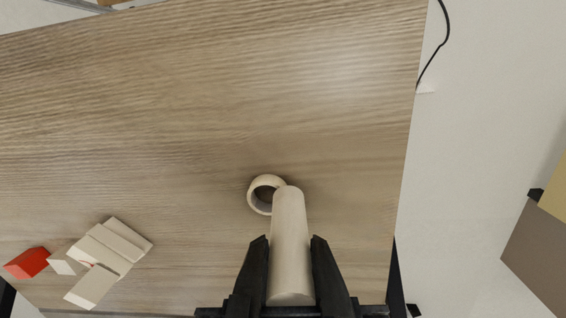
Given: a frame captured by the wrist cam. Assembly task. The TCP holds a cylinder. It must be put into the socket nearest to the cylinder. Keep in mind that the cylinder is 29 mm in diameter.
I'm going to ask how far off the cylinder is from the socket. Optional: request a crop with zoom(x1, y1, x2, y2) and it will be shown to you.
zoom(160, 108, 370, 318)
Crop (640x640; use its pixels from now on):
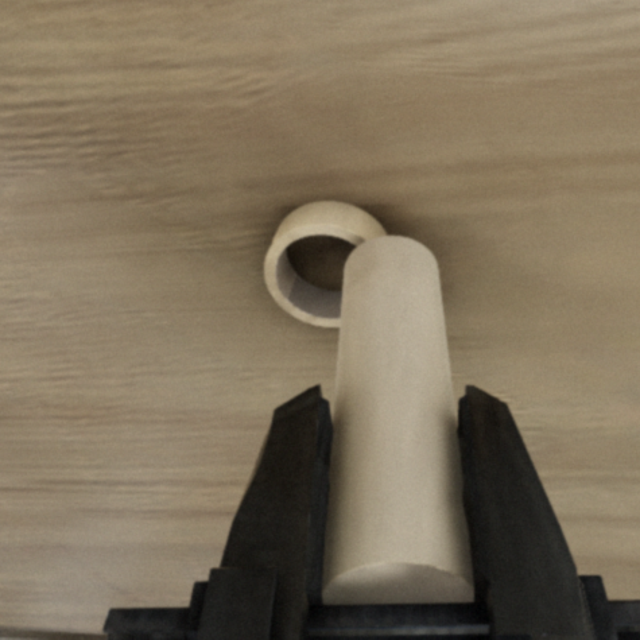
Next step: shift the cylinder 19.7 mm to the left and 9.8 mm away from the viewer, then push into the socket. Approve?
No. Swing the cylinder's rear end 6° to the left and 4° toward the viewer, pivoting on its leading end. Then make that move, and slide it straight in.
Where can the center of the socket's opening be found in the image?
(325, 278)
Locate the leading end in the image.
(391, 272)
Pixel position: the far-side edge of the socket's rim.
(318, 317)
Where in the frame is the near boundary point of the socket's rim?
(333, 236)
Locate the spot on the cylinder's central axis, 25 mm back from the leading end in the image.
(392, 333)
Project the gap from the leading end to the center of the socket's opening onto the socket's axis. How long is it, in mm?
2.5 mm
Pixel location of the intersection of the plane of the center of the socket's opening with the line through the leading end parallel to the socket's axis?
(391, 267)
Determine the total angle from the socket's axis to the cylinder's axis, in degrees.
7
